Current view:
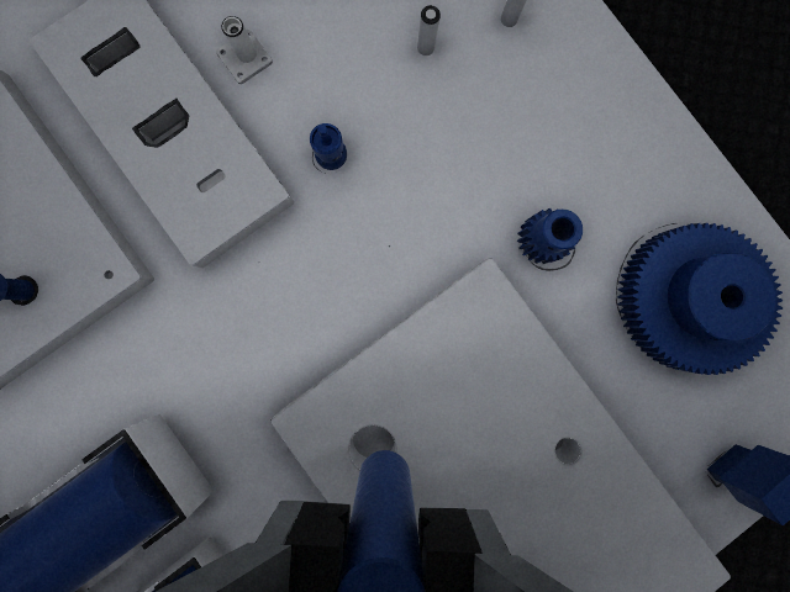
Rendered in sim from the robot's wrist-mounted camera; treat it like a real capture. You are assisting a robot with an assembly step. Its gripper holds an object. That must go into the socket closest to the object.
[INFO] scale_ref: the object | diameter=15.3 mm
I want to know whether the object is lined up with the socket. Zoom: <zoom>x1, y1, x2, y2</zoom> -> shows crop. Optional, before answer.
<zoom>240, 320, 500, 580</zoom>
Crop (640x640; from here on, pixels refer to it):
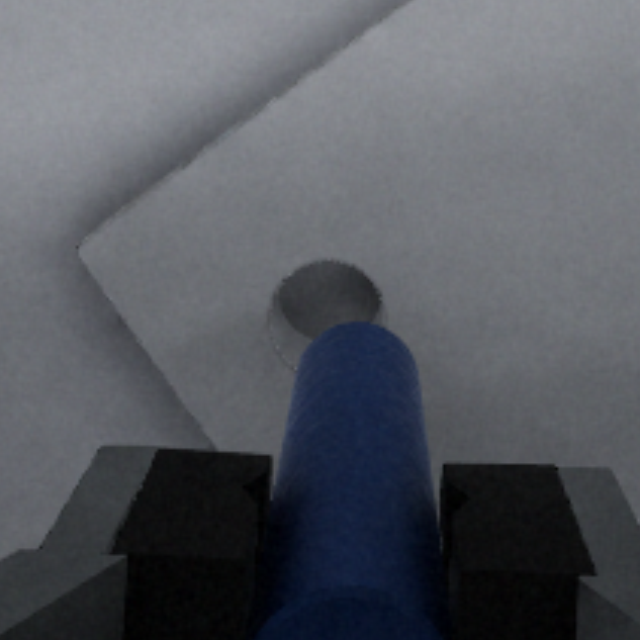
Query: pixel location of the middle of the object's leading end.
(357, 384)
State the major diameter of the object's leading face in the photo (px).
128 px
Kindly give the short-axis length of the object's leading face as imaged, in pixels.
124 px
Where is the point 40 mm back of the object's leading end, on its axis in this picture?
(350, 613)
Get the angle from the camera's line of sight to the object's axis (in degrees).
23.6°
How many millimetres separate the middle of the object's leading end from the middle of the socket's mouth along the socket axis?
24.8 mm
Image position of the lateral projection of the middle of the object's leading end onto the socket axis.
(319, 396)
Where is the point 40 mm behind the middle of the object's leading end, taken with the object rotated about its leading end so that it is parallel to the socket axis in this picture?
(353, 611)
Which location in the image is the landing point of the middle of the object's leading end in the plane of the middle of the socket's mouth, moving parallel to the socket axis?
(358, 311)
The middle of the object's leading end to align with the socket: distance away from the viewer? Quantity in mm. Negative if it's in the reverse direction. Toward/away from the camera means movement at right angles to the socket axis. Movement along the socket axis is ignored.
1.7
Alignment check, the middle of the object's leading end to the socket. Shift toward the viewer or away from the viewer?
away
